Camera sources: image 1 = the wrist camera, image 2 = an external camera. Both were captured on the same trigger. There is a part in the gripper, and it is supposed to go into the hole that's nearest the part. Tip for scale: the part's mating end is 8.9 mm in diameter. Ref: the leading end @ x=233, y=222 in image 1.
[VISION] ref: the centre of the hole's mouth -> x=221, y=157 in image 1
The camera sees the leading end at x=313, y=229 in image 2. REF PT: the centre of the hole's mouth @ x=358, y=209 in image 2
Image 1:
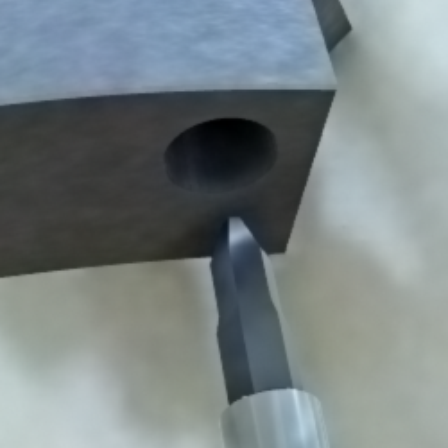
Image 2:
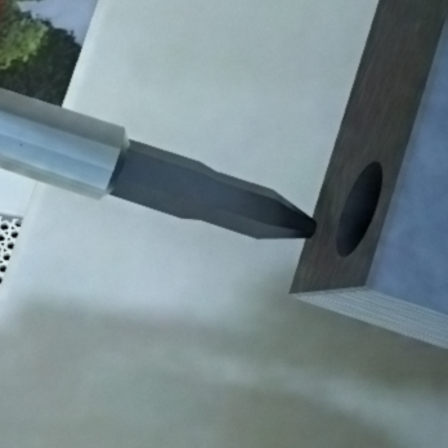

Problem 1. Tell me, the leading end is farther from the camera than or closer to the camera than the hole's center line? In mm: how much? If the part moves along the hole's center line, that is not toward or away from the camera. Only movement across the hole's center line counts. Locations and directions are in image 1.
farther, 8.5 mm
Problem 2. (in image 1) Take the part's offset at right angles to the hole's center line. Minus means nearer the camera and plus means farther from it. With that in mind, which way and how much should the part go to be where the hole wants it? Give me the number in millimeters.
-8.5 mm
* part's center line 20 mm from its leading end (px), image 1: x=266, y=398
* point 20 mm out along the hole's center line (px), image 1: x=256, y=337
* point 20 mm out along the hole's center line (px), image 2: x=157, y=146
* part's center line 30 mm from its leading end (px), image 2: x=37, y=139
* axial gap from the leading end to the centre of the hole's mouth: 1.4 mm
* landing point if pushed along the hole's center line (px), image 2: x=326, y=234
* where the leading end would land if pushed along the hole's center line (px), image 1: x=231, y=212
